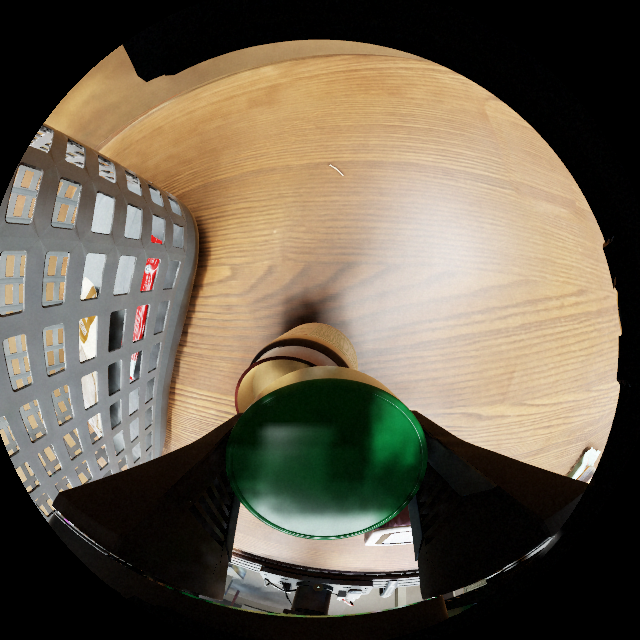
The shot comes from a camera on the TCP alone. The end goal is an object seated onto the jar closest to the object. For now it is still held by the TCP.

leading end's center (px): (326, 448)
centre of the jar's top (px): (288, 413)
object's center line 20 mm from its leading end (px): (327, 477)
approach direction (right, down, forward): [0.16, -0.14, 0.98]
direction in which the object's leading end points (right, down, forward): [-0.01, 0.04, 1.00]
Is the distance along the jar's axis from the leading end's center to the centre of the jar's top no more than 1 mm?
no
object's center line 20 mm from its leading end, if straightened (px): (317, 485)
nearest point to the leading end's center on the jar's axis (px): (273, 440)
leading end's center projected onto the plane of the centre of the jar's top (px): (332, 419)
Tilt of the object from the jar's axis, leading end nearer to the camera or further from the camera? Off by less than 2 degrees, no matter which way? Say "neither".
further
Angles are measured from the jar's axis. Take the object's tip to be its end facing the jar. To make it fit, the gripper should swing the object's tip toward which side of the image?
Right
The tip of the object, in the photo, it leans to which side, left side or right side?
left
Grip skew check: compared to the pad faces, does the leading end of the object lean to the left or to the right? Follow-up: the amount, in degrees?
0 degrees
